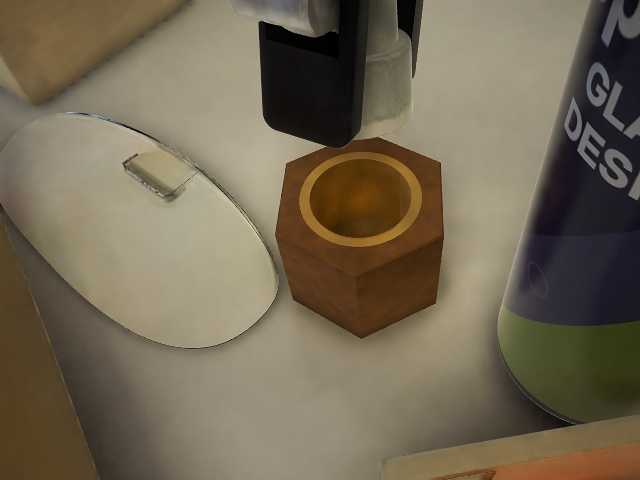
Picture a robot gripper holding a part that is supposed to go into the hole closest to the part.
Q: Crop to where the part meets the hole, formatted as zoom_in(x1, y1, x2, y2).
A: zoom_in(190, 20, 450, 280)
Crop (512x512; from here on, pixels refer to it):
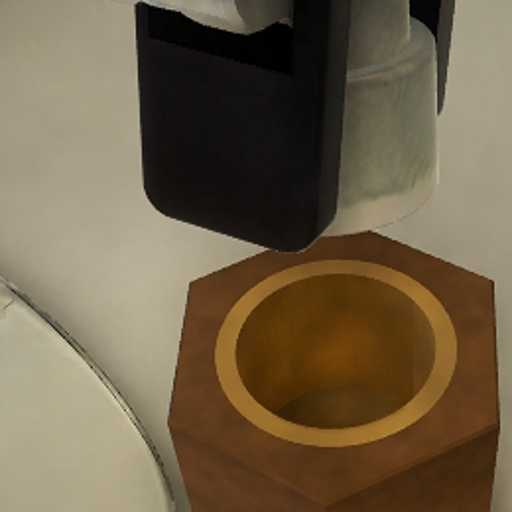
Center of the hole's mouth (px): (334, 347)
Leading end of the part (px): (325, 185)
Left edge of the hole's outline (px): (235, 354)
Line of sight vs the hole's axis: 39.5 deg
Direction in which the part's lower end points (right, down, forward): [0.09, 0.79, 0.61]
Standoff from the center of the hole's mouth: 31.9 mm
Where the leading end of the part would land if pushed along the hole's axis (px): (336, 349)

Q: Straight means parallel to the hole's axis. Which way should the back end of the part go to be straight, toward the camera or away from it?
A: Toward the camera, by 16.6°.
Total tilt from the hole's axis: 16.7 deg
